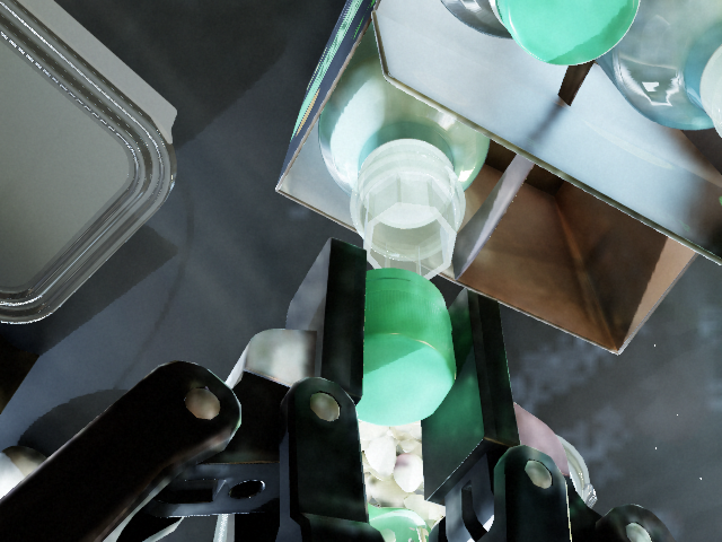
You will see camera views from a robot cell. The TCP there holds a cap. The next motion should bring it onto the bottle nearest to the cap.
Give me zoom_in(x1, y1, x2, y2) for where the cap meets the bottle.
zoom_in(250, 140, 500, 390)
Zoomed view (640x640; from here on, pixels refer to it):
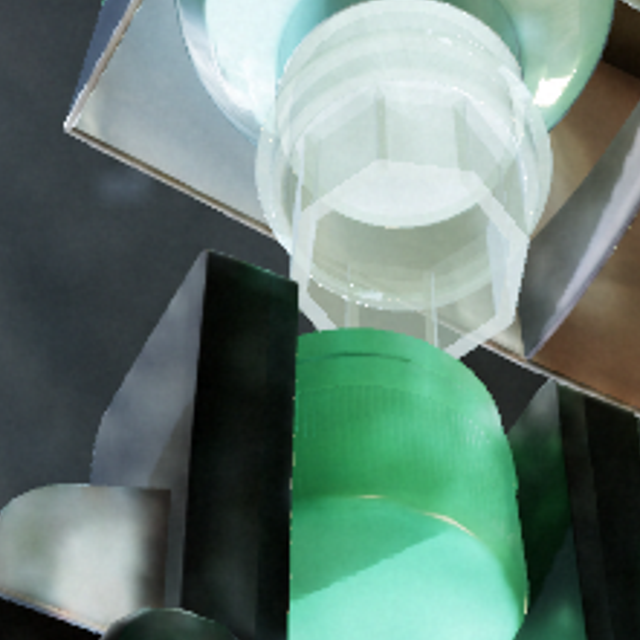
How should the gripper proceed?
Tilt the cap's tail end 2.5° left and 8.0° toward the camera, pivoting on its leading end. Shift the cap 5 mm right and 9 mm toward the camera. Then guide it straight on.
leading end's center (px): [349, 450]
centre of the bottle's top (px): [408, 268]
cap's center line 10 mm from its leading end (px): [354, 534]
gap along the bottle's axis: 14 mm
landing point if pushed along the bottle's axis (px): [349, 365]
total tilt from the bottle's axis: 8.3°
